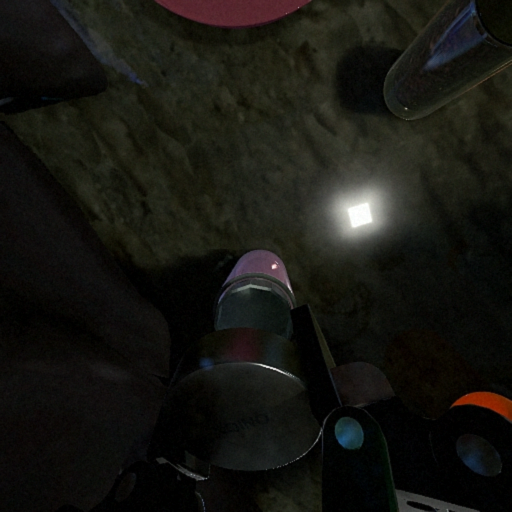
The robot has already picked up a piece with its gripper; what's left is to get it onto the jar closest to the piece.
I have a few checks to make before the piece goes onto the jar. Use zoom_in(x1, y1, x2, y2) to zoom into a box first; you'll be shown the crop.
zoom_in(100, 230, 340, 470)
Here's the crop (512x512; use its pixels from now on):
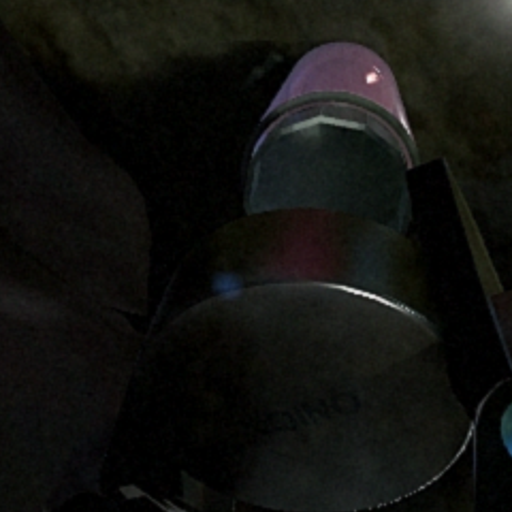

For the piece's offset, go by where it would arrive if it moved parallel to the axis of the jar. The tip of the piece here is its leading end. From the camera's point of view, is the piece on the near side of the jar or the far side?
The far side.

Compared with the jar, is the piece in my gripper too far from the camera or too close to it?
It's too far from the camera.

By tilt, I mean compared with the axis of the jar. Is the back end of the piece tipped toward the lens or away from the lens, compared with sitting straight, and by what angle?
Away from the lens, 11.1°

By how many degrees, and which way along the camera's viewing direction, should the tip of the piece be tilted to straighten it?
11.1° away from the camera

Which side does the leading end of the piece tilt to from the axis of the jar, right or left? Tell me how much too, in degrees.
left, 1.8°
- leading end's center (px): x=310, y=326
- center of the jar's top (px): x=327, y=199
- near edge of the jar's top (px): x=338, y=117
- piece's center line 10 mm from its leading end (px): x=304, y=392
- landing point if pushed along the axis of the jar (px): x=326, y=209
